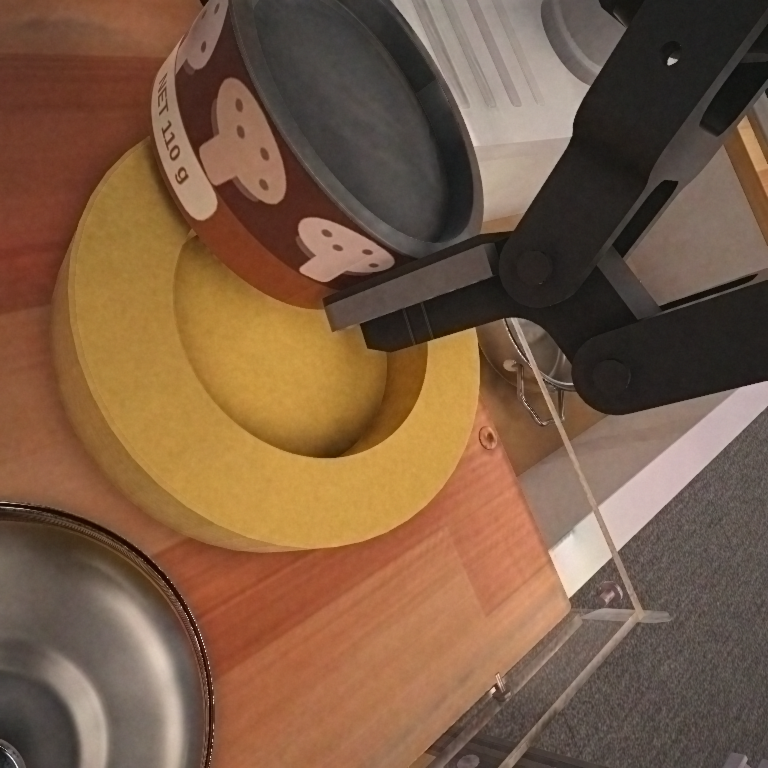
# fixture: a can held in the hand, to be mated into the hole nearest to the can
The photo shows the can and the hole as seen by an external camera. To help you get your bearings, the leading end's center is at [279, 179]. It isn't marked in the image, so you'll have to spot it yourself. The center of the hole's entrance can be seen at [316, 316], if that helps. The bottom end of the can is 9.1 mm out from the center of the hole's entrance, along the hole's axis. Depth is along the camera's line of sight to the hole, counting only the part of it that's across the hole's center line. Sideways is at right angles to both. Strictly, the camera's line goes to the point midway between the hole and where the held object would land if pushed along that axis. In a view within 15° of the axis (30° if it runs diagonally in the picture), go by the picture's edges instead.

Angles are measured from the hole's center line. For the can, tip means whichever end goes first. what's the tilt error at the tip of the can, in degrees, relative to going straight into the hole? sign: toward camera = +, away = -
+12°
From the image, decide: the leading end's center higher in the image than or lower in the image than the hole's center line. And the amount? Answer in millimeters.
higher, 28 mm
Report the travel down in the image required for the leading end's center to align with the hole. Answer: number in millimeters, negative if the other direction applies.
28
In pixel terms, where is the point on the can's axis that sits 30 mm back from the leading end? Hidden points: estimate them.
[378, 99]
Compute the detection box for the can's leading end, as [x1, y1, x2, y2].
[146, 48, 375, 310]
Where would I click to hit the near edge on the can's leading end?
[200, 239]
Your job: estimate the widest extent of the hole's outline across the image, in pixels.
290 px
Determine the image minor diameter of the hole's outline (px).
233 px
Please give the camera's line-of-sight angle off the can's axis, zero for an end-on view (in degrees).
54 degrees
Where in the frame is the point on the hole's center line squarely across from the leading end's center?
[336, 303]
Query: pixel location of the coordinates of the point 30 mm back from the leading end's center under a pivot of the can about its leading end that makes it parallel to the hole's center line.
[351, 95]
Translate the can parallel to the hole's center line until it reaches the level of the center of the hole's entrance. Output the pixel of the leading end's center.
[261, 199]
